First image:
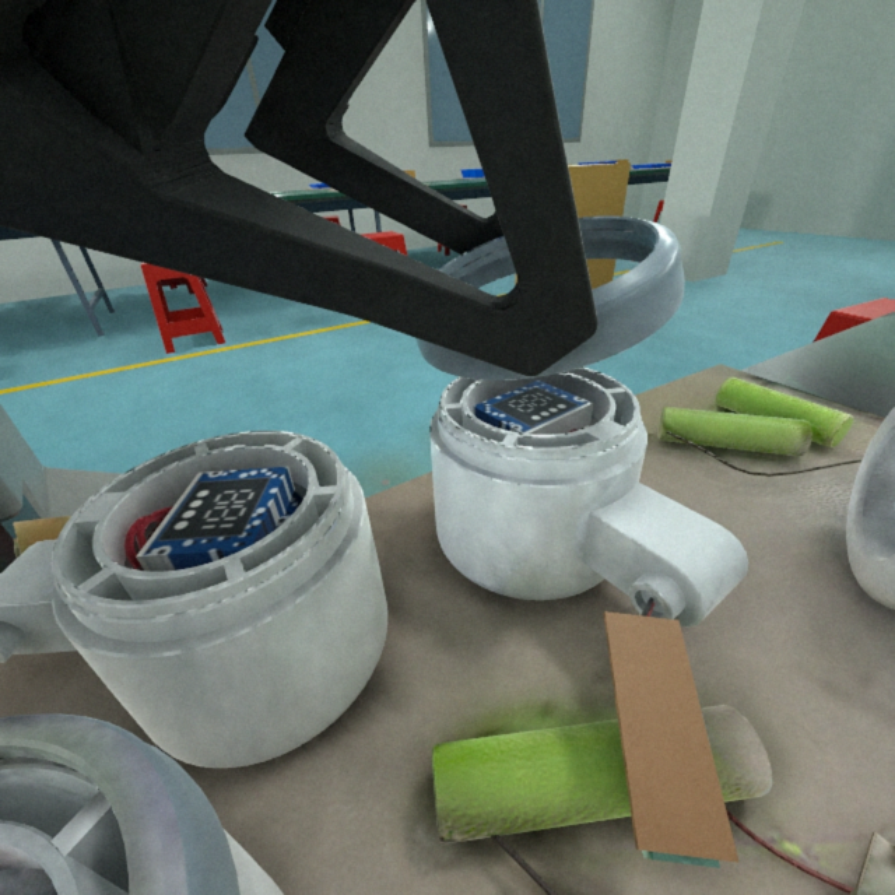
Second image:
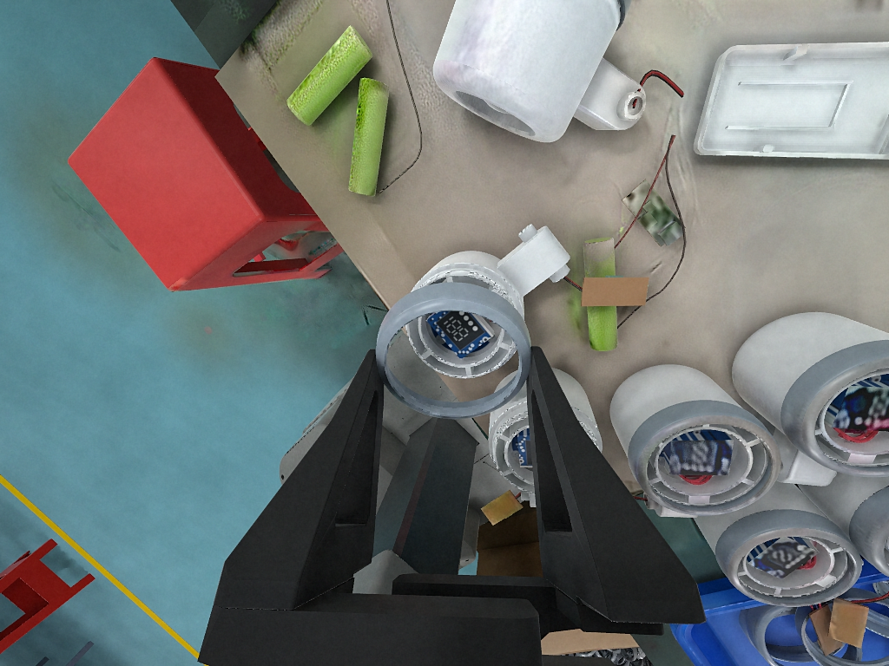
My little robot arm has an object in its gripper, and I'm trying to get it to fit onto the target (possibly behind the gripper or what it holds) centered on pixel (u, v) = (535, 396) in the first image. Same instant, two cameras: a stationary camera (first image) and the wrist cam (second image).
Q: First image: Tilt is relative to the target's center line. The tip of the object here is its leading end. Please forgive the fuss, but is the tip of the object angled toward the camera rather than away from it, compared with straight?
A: No
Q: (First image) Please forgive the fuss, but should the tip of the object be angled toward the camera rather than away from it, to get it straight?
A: Yes
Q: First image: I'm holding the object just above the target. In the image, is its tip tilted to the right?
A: Yes
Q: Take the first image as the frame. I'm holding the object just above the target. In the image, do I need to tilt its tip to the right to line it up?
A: No
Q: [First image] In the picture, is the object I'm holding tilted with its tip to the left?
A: No
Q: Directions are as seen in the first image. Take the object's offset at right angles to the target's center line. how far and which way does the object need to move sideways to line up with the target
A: 0.6 mm right
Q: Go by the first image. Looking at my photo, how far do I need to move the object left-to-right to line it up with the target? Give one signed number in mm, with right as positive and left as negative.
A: +0.6 mm
